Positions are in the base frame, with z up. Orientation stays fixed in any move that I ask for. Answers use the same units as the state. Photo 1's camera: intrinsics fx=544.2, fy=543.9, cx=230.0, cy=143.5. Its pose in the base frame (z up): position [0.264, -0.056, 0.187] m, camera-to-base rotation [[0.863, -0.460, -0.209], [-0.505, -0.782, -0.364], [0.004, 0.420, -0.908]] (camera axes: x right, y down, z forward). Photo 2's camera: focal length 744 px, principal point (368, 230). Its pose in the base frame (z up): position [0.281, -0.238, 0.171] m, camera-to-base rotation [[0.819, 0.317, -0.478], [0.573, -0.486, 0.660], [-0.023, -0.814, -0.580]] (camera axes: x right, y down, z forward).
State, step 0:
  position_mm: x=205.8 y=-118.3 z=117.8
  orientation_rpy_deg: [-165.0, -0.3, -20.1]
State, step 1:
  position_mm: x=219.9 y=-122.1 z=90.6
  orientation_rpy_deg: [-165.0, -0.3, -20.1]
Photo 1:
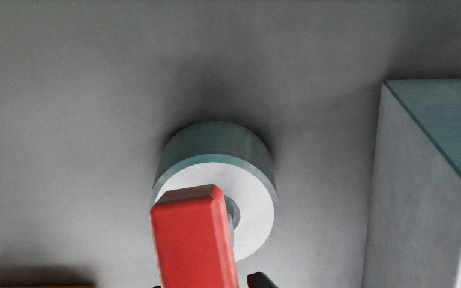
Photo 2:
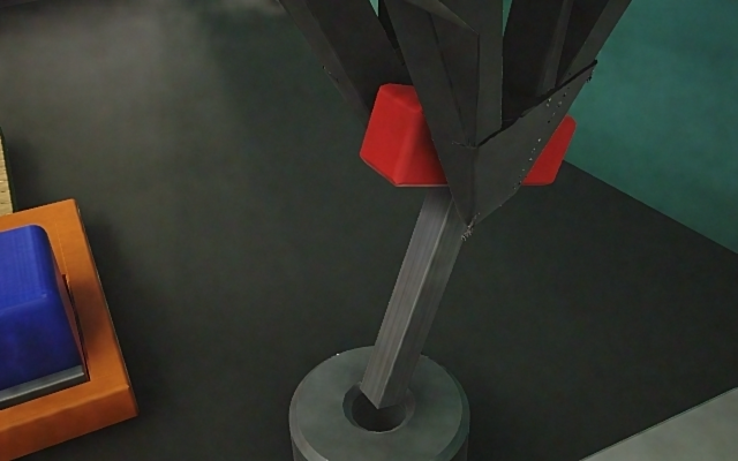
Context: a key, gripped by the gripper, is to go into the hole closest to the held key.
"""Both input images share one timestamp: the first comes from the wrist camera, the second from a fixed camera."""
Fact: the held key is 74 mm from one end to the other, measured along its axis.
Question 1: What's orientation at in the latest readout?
[-165.0, -0.3, -20.1]
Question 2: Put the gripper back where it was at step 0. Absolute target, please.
x=205.8 y=-118.3 z=117.8
